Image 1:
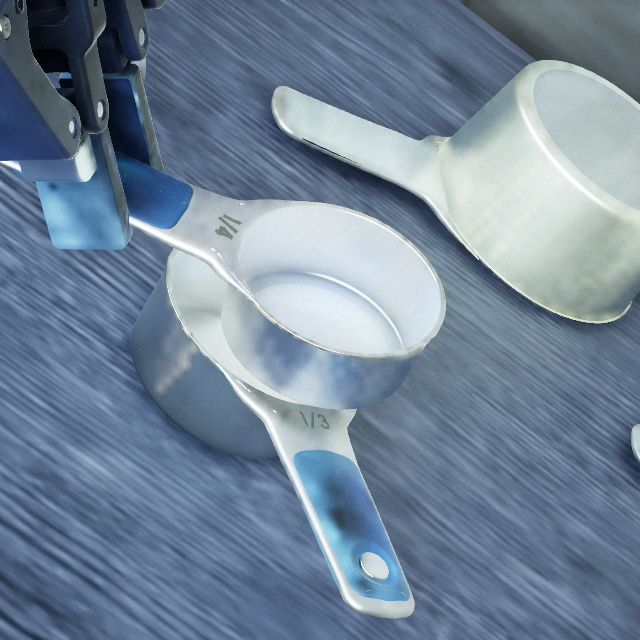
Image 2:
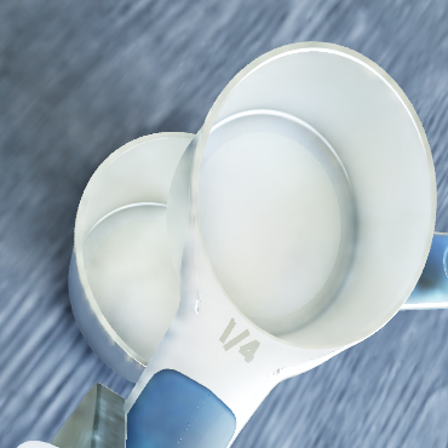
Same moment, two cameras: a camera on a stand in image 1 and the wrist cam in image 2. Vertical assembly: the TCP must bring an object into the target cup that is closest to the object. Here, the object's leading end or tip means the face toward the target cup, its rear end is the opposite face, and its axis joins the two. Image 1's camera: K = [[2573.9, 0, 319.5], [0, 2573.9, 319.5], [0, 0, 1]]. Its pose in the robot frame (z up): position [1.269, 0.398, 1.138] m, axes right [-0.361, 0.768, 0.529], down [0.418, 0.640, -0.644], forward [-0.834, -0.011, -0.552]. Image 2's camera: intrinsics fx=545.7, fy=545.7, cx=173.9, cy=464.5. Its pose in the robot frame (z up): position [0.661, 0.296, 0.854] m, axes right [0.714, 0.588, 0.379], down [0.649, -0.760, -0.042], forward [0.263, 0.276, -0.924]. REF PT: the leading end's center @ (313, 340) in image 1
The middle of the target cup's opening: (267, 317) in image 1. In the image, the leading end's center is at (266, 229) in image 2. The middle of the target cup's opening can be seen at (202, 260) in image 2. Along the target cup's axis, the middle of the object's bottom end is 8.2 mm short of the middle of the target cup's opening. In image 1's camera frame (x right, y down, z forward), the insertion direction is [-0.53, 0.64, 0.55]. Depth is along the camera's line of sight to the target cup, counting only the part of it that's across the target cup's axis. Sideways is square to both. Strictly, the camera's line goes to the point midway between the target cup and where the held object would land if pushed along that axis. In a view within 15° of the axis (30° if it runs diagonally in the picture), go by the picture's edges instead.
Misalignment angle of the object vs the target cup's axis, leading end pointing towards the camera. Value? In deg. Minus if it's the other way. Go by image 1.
-7.6
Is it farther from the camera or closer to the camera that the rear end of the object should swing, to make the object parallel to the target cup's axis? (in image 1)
farther
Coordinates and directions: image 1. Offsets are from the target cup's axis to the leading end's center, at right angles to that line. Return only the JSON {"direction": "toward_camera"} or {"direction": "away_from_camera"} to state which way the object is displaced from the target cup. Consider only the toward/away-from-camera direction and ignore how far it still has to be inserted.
{"direction": "toward_camera"}
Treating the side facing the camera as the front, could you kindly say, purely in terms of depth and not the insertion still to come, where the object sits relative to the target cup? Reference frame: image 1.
In front of it
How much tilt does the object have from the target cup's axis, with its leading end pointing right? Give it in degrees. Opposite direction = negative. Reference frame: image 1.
+12.5
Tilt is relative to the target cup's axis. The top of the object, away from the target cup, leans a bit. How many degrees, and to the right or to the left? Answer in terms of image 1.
12.5° to the left
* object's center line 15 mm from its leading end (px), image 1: (330, 302)
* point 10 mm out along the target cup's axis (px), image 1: (286, 294)
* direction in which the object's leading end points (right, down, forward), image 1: [-0.30, 0.70, 0.64]
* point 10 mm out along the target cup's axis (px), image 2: (220, 243)
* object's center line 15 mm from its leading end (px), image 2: (298, 216)
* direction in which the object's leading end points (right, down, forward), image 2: [-0.34, -0.21, 0.92]
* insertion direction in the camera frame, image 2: [-0.38, 0.04, 0.92]
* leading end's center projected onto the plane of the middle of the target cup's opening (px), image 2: (249, 242)
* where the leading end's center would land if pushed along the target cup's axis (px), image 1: (298, 359)
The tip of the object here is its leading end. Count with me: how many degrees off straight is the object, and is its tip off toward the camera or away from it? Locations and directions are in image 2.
11.4 degrees, away from the camera.
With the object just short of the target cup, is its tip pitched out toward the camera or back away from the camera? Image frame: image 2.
Back away from the camera
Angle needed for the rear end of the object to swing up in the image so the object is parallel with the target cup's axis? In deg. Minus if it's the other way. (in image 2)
+9.2
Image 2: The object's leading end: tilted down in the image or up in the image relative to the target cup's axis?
up
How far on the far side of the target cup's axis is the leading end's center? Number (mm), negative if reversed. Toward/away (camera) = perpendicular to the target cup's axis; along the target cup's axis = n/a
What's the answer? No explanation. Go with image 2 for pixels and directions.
+14.9
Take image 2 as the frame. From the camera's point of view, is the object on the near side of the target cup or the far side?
The far side.
